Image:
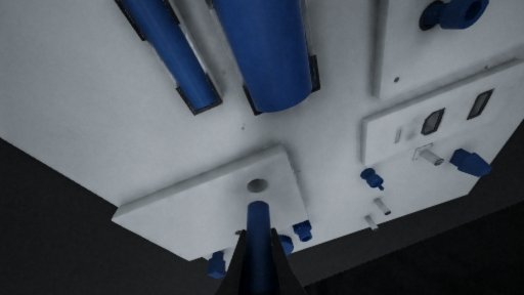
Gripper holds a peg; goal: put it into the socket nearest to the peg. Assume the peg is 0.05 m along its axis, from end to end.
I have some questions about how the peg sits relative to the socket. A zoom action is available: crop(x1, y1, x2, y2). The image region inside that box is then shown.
crop(150, 95, 350, 295)
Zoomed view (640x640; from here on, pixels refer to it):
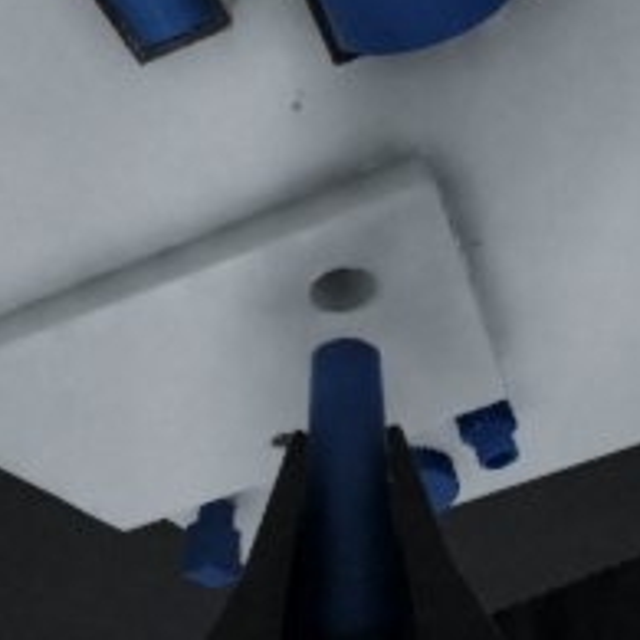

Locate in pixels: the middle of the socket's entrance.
(342, 291)

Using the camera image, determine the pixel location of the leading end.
(345, 358)

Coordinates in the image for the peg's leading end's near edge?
(341, 336)

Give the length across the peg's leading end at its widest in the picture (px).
70

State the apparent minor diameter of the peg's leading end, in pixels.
43

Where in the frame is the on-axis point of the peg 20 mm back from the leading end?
(348, 447)

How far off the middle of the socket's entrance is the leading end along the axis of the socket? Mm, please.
19.7 mm

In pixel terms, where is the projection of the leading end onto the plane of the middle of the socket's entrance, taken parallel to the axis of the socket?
(334, 292)

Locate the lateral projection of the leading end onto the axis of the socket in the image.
(354, 357)

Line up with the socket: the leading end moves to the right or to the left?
right

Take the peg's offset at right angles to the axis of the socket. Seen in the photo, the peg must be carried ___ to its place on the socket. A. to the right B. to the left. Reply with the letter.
A

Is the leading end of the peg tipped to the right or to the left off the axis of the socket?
right

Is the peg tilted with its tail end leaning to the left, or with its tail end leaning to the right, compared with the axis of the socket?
left

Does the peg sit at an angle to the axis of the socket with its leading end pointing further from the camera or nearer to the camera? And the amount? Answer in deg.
2° further
